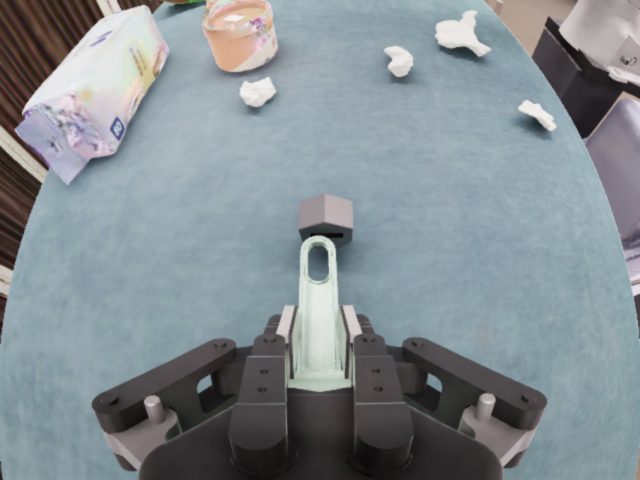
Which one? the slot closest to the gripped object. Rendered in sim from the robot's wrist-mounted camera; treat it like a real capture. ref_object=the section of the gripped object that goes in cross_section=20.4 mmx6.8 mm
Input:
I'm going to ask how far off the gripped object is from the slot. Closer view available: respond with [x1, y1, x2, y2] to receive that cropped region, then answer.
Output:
[220, 220, 380, 380]
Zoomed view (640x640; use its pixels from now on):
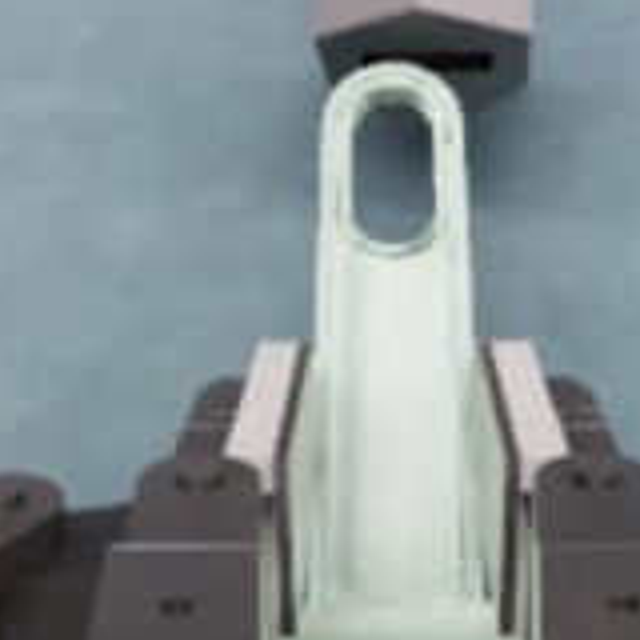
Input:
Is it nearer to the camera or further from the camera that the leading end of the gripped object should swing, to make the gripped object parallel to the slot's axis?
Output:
Nearer
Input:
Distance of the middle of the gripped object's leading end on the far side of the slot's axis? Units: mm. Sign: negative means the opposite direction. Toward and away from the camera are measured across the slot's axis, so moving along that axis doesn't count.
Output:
-6
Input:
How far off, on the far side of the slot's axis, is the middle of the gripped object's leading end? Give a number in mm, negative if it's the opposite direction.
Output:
-6
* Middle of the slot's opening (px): [425, 62]
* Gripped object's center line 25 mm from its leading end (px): [393, 224]
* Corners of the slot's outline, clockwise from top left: [355, 53], [492, 51], [492, 71], [360, 73]
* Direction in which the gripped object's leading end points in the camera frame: [-0.01, -0.88, 0.48]
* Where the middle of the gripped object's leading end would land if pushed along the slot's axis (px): [392, 47]
